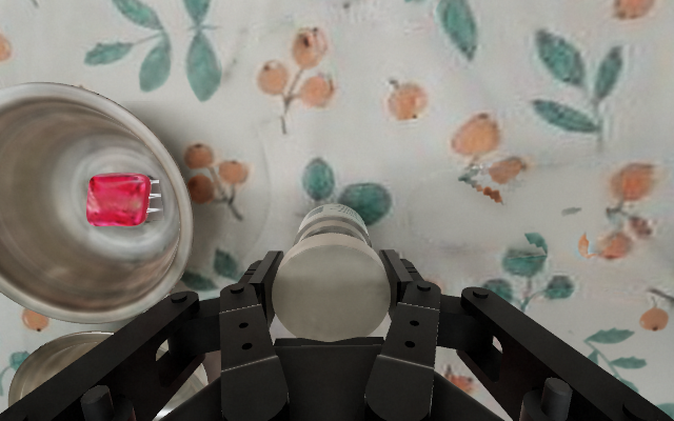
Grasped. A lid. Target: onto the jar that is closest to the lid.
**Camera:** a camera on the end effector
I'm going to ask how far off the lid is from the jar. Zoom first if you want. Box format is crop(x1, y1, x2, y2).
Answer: crop(270, 160, 440, 330)
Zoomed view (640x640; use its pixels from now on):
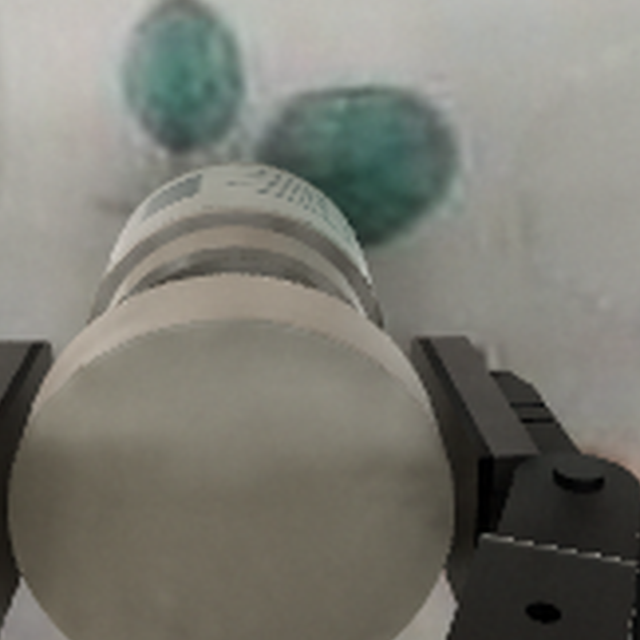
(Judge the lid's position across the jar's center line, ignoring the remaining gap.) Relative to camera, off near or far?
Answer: Near
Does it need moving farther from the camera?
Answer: Yes.
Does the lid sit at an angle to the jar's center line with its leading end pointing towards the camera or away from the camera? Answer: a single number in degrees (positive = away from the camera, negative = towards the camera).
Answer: -5
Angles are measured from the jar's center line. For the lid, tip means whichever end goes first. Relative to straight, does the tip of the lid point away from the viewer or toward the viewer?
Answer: toward
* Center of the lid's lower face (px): (232, 464)
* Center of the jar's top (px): (234, 384)
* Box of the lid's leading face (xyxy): [26, 273, 438, 634]
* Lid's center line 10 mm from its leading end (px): (231, 511)
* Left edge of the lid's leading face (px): (26, 459)
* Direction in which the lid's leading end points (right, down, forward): [-0.01, -0.31, 0.95]
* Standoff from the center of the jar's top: 28.4 mm
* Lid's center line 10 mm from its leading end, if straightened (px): (231, 505)
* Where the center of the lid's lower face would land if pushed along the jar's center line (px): (235, 374)
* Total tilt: 5 degrees
